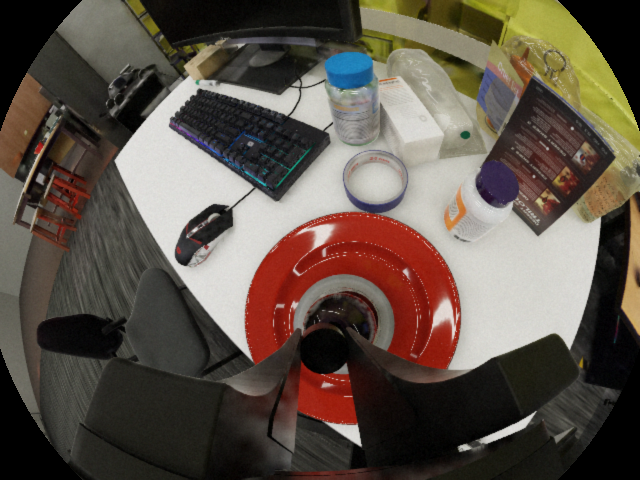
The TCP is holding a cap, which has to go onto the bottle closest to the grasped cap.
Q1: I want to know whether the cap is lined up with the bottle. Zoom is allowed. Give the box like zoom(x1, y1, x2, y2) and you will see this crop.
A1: zoom(270, 290, 370, 390)
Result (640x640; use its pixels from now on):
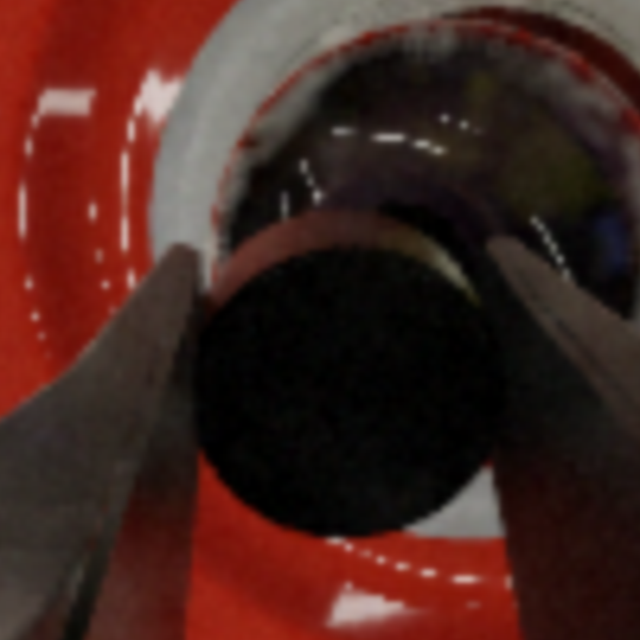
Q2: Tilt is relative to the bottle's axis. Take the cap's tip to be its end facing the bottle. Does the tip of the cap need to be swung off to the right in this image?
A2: Yes.
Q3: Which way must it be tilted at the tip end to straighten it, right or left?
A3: right
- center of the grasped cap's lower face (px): [338, 343]
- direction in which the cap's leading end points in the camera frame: [-0.04, 0.22, 0.98]
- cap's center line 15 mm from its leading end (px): [347, 381]
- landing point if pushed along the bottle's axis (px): [353, 332]
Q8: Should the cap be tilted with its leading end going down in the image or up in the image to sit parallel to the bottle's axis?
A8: down
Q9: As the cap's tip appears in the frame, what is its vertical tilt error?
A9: Tip tilted up
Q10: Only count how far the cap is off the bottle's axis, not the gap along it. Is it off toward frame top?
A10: No
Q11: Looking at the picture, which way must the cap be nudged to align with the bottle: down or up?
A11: Up
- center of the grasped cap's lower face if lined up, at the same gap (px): [380, 290]
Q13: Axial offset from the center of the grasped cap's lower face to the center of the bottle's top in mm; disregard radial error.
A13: Unclear from nearly end-on: probably 0 to 16 mm. A look from the side would settle it.
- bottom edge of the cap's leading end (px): [337, 474]
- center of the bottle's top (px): [393, 282]
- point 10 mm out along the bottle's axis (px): [376, 292]
